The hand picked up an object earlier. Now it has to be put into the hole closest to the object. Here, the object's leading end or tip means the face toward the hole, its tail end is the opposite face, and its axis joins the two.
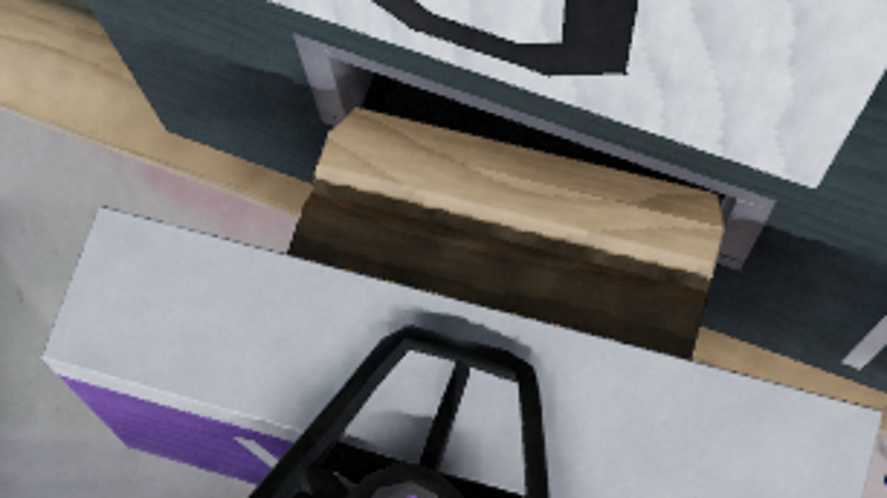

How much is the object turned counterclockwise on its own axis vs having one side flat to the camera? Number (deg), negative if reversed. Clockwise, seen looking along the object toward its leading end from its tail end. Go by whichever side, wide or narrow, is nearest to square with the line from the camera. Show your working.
Across its leading end, its midline runs from (358, 134) to (718, 222)
Square to the camera, that would run from (357, 125) to (714, 230)
So it's rolled about 7° counterclockwise
Answer: 7

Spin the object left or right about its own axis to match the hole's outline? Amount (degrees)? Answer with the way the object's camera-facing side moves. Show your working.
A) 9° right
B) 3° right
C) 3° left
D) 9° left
Across its leading end, its midline runs from (358, 134) to (718, 222)
Matched to the hole, that would run from (357, 130) to (716, 226)
So it's rolled about 3° left
Answer: B

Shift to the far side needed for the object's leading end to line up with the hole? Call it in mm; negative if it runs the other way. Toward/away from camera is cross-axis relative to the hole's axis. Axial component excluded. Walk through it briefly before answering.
Leading end at (533, 177), hole at (527, 157)
Gap along the axis ≈ 2.6 mm
Pushed straight in, it lands at (543, 154)
Its miss has a component of 8.0 px to the near side
Scale that way ≈ 2.7 px/mm
Offset = 8.0 / 2.7 = 3.0 mm
Answer: 3.0

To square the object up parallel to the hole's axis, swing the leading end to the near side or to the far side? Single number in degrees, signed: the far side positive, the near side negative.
-6
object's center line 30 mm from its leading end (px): (450, 449)
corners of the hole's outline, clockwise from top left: (333, 58), (731, 197), (709, 249), (351, 121)
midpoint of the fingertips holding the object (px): (464, 412)
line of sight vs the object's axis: 68°
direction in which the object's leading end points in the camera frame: [0.31, -0.91, 0.28]
